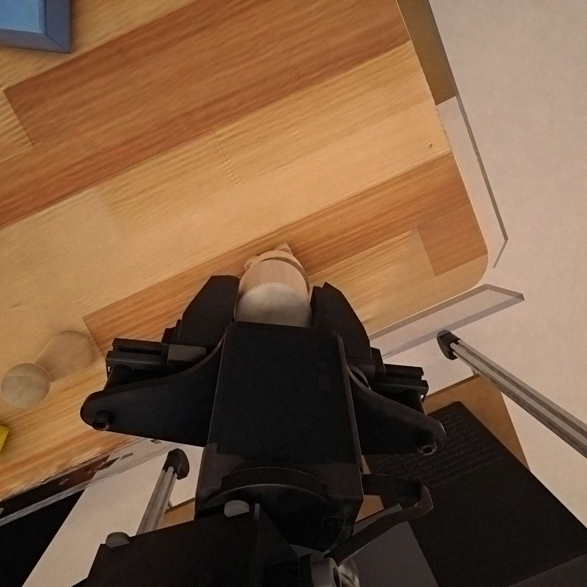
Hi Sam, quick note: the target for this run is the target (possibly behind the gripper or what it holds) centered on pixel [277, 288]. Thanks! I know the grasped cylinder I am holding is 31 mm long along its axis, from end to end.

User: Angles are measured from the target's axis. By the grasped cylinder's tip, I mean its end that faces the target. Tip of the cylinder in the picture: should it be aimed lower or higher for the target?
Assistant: lower
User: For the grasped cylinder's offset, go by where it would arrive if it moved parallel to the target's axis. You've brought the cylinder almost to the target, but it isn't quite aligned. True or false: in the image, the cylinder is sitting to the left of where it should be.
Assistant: True
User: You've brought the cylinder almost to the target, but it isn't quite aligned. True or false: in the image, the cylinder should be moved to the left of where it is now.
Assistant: False
